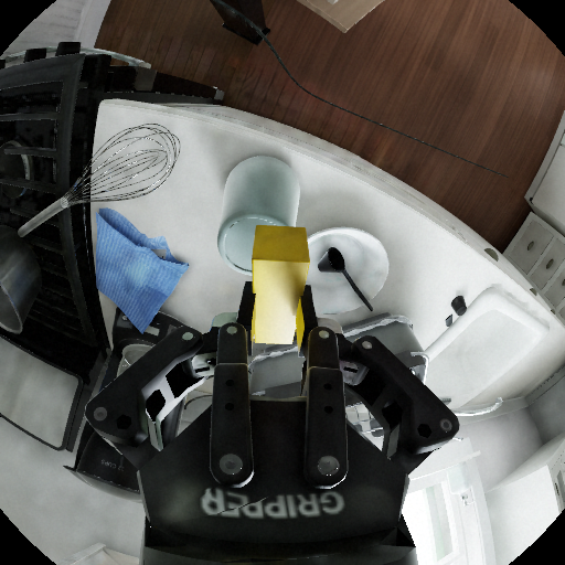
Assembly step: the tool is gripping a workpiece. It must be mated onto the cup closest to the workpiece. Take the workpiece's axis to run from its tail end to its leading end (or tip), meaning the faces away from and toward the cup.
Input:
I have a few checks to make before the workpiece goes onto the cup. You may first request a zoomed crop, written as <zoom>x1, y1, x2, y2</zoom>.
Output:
<zoom>170, 150, 390, 370</zoom>
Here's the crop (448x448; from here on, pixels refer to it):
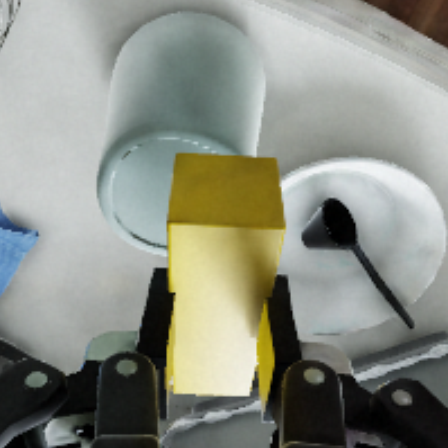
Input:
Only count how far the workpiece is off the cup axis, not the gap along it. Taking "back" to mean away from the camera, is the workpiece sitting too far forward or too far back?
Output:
too far back
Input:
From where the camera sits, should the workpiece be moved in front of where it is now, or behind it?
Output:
in front
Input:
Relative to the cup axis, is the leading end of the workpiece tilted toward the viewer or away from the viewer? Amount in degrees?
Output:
Toward, 10 deg
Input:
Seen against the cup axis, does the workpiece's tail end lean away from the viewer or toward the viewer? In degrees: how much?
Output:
Away, 10 deg
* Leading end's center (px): (217, 259)
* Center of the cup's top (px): (173, 196)
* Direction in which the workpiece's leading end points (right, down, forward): [-0.01, -0.75, 0.66]
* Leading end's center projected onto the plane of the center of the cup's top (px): (217, 205)
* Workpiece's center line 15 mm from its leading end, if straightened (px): (217, 290)
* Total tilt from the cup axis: 10 deg
